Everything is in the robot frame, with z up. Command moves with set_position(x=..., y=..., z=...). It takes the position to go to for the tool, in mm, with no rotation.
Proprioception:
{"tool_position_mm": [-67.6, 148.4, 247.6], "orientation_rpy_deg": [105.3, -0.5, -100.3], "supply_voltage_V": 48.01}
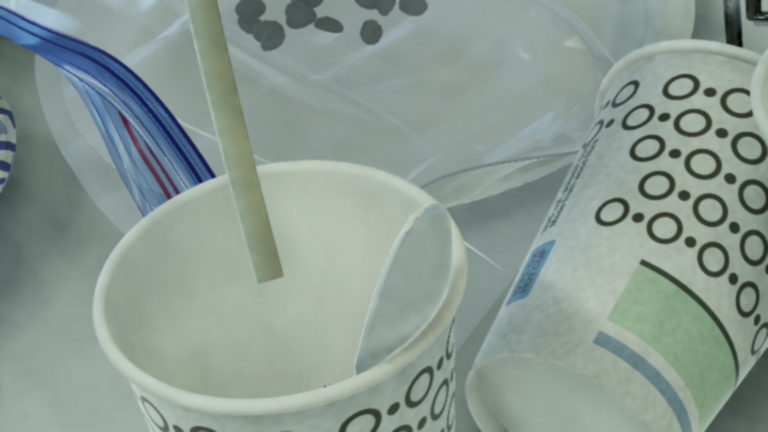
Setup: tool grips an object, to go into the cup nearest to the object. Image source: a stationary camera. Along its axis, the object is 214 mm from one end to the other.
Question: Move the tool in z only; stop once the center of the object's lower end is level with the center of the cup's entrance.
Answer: set_position(x=-67.6, y=148.4, z=245.3)

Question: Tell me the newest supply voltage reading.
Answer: 48.01 V
